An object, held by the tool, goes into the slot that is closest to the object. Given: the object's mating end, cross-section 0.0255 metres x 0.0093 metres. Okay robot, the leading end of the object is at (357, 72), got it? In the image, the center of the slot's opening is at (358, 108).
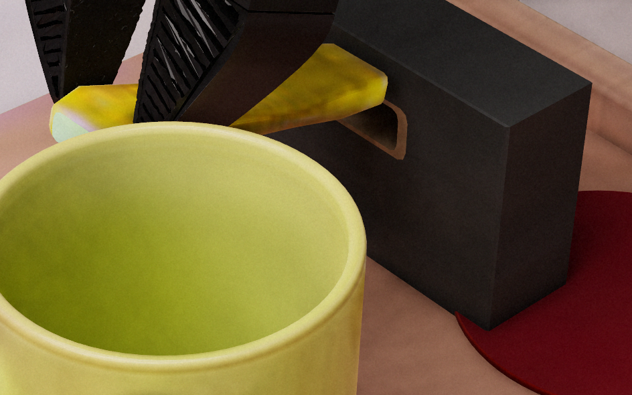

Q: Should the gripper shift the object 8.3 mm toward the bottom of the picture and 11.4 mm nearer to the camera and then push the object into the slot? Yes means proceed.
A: No. That move goes the wrong way. Tilt the object's tail end 10 degrees toward the bottom of the picture and 11 degrees further from the camera, pivoting on its leading end. Shift the object 8.3 mm toward the bottom of the picture and 11.4 mm further from the camera. Then slide it straight in.

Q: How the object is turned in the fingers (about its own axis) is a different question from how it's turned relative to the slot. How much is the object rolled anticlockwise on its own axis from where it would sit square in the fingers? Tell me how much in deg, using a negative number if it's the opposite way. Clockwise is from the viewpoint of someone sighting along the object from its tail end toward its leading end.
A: -1

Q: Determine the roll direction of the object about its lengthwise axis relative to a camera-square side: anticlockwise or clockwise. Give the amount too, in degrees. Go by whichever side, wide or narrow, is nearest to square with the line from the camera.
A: clockwise, 32 degrees

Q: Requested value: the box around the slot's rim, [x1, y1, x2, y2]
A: [319, 64, 398, 153]

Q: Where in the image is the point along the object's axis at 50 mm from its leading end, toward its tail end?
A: (214, 100)

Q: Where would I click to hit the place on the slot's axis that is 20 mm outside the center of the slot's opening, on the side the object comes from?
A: (301, 137)

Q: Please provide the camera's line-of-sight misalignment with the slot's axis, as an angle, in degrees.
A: 54 degrees

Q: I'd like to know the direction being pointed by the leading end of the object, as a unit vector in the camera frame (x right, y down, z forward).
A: [0.70, -0.18, 0.69]

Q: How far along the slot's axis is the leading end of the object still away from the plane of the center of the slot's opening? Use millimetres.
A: 3.4 mm

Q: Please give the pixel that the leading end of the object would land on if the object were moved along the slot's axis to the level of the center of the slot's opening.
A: (367, 68)
